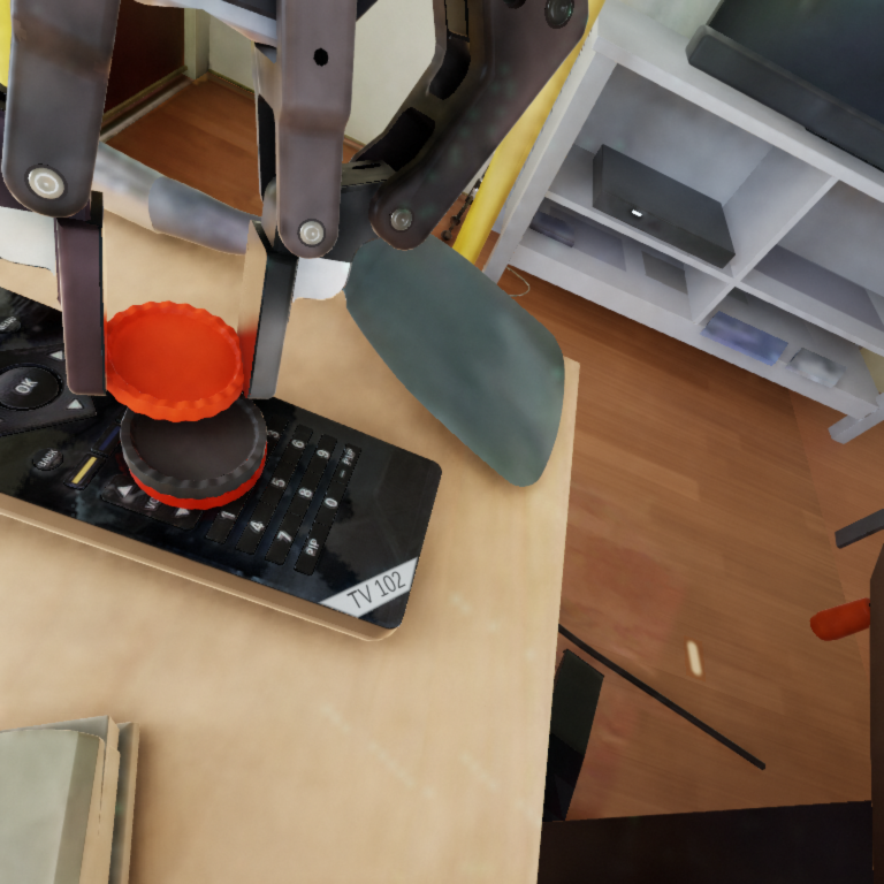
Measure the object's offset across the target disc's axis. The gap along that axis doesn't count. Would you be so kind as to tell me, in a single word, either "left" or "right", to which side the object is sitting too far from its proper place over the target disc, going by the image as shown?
left
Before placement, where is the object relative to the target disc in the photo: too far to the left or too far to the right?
It's too far to the left.
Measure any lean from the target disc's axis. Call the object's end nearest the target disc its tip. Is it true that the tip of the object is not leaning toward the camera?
Yes
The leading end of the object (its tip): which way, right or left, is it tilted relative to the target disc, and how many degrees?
Left, 5°
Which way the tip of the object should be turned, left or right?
It should be turned to the right.
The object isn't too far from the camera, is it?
Yes, it is.
